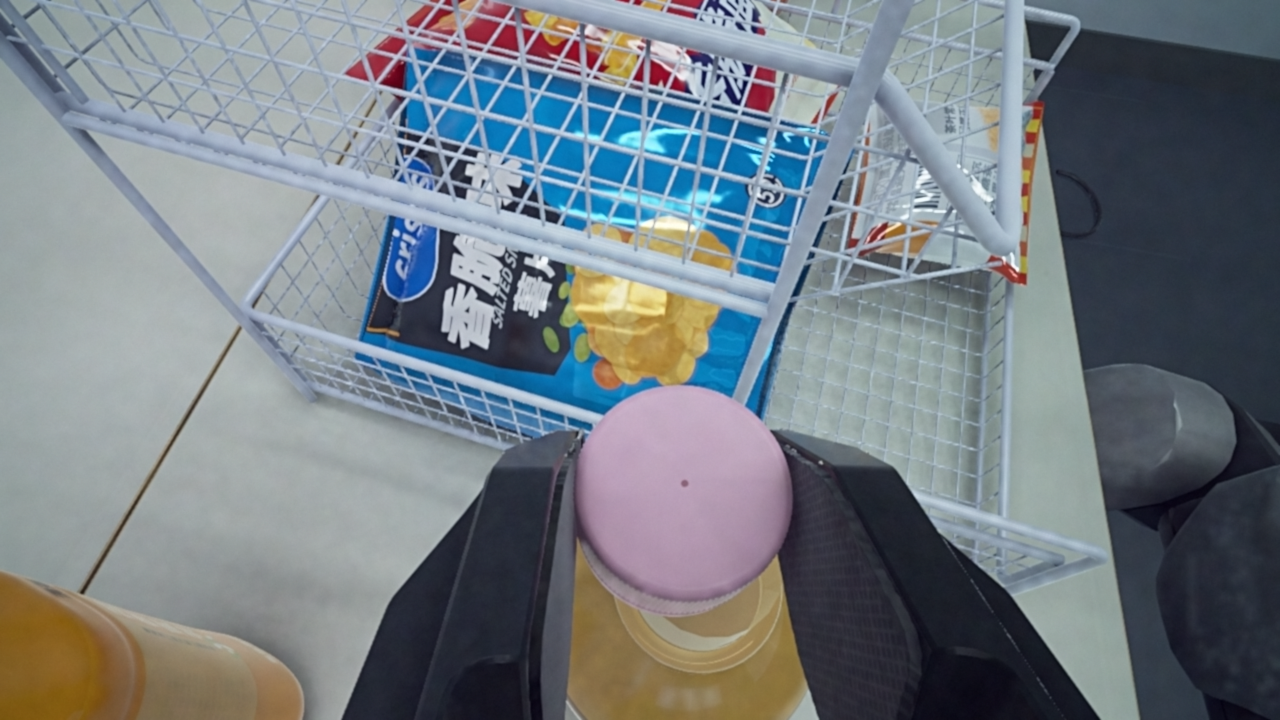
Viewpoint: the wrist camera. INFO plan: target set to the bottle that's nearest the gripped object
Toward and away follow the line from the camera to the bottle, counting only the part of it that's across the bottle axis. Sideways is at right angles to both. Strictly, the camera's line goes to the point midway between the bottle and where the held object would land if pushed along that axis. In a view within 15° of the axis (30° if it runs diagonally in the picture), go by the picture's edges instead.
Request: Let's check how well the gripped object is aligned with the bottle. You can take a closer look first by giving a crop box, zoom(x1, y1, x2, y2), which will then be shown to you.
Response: zoom(440, 360, 800, 720)
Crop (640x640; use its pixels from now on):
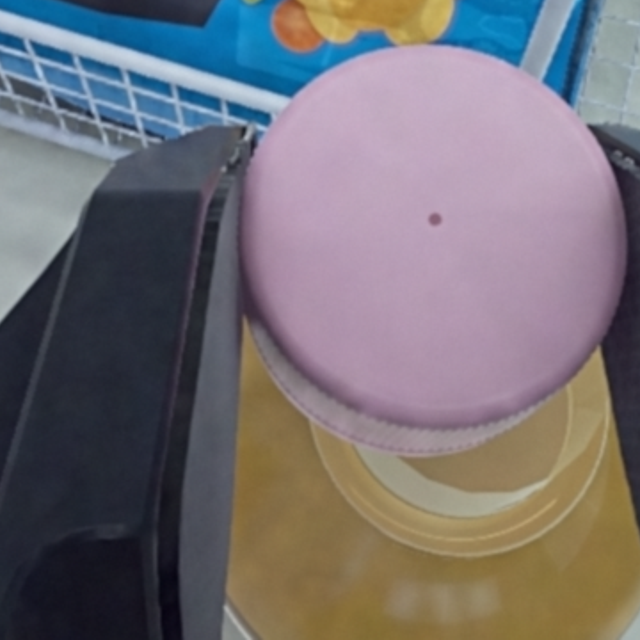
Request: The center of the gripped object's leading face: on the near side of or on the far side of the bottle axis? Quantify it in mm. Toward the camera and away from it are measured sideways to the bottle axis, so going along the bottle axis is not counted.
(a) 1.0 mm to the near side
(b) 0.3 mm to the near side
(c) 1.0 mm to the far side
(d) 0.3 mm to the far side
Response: c
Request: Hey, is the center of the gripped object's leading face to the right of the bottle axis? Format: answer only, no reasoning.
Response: no
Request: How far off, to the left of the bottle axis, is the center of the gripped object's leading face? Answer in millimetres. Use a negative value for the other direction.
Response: 8.2
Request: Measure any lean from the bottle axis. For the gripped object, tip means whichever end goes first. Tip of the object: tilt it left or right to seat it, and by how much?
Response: Right by 2°
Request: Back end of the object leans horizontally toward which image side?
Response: Right
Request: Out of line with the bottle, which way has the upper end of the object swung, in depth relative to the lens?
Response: Toward the lens
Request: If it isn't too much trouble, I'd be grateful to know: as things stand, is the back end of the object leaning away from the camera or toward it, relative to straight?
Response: Toward
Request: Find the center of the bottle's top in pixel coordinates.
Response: (480, 352)
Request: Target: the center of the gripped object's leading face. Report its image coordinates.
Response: (412, 275)
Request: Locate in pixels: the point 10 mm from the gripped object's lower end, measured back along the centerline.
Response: (423, 246)
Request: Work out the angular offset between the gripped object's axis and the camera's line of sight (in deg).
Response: 14
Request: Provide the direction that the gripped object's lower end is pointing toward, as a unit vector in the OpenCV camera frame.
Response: [-0.05, 0.44, 0.90]
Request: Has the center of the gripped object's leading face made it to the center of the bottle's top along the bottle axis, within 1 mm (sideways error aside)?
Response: no
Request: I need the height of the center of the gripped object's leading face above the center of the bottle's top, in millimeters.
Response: 9.0
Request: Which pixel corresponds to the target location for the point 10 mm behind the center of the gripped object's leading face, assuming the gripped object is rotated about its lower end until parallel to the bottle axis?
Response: (423, 239)
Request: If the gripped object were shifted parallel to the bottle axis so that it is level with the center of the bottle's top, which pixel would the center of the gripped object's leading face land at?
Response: (403, 303)
